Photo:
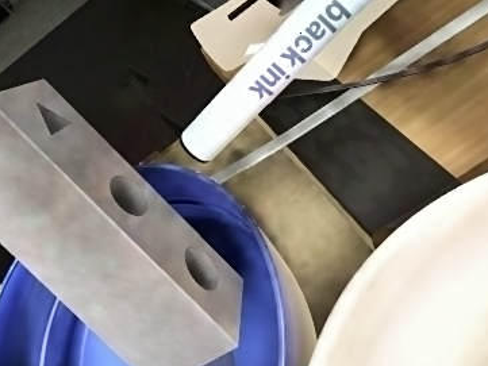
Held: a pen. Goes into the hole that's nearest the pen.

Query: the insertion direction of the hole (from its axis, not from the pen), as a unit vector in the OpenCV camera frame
[-0.68, 0.62, 0.39]
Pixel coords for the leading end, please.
(193, 150)
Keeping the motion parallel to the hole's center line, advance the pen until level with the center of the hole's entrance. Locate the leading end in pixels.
(142, 194)
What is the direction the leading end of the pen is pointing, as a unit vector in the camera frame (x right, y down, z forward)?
[-0.62, 0.68, 0.40]
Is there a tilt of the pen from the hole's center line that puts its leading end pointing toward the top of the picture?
No
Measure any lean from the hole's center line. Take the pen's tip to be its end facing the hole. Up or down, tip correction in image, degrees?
Up 5°
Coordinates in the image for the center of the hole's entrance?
(129, 195)
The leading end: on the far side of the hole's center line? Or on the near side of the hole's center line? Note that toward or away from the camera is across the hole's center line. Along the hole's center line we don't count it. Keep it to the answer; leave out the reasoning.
Far side
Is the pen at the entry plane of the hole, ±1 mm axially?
No
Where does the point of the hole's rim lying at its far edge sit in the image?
(139, 187)
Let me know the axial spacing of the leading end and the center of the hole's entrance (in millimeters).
16.6
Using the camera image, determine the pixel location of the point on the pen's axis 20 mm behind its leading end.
(259, 81)
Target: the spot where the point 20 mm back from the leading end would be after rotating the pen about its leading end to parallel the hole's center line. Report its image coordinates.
(266, 86)
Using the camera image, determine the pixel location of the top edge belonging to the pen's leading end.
(179, 136)
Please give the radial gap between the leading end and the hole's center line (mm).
4.9
